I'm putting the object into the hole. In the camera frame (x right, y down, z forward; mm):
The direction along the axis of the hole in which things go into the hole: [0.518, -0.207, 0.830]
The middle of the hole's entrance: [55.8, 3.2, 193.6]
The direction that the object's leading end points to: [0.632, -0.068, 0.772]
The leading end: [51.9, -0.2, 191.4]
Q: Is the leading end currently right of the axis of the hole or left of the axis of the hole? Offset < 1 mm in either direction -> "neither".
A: left
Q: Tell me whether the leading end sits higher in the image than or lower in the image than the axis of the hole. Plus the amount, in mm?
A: higher, 3.8 mm
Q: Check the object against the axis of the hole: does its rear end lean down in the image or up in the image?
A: up
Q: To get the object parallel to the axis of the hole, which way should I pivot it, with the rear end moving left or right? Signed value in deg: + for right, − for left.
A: 8
